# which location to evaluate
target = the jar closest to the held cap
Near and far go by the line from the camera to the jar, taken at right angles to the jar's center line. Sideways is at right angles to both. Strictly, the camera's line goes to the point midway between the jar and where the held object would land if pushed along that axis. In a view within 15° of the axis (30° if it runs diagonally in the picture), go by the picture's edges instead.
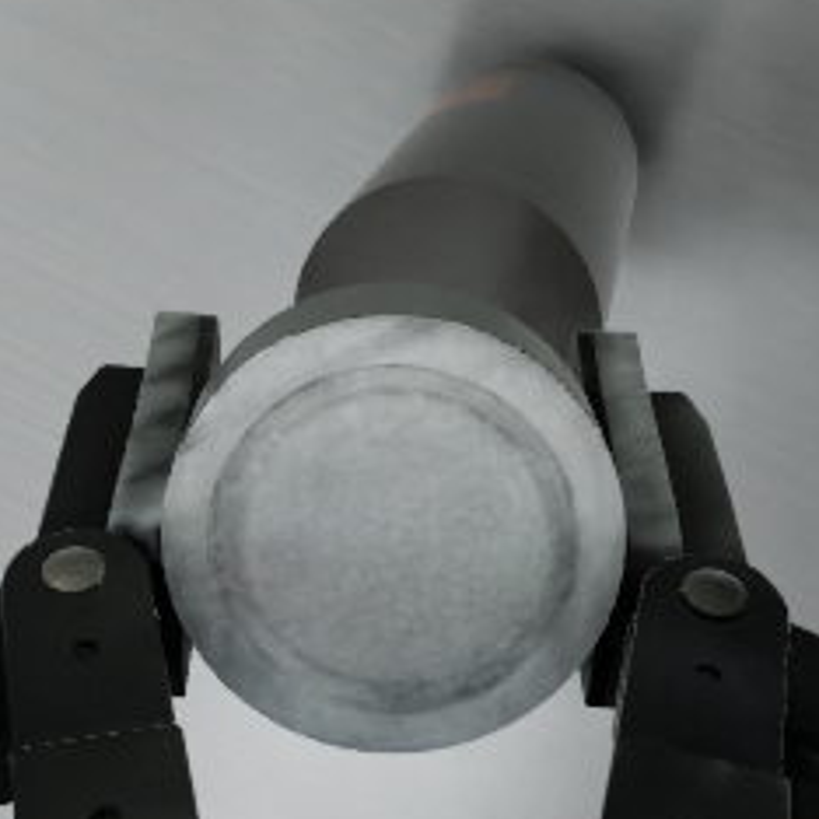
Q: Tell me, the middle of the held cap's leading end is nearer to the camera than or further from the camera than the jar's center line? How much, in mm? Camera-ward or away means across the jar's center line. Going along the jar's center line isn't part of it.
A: 5 mm nearer

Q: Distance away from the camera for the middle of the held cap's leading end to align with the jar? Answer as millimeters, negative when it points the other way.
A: 5

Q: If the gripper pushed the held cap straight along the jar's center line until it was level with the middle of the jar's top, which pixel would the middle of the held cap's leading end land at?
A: [478, 304]

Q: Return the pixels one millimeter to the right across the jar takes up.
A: 7.8

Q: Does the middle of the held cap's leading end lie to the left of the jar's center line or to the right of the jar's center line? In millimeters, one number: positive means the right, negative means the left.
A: 2

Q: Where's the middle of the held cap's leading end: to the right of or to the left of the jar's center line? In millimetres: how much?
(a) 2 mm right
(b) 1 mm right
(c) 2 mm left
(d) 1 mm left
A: a

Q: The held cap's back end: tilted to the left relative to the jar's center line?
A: no

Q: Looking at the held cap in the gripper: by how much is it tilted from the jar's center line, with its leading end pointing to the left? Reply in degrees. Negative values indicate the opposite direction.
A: 8.6

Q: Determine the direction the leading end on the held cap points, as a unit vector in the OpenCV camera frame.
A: [0.03, -0.25, 0.97]

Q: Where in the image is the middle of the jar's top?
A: [445, 328]

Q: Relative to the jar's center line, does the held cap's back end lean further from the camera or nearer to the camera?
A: nearer

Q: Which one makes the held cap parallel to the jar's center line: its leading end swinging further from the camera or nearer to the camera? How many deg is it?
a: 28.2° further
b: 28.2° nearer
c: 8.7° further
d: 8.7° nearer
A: d

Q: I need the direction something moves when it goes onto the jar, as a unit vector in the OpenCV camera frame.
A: [0.23, -0.31, 0.92]

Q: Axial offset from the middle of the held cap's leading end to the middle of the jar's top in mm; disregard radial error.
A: 57 mm

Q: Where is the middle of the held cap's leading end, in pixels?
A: [391, 491]

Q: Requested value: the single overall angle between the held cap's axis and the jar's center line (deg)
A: 12.2
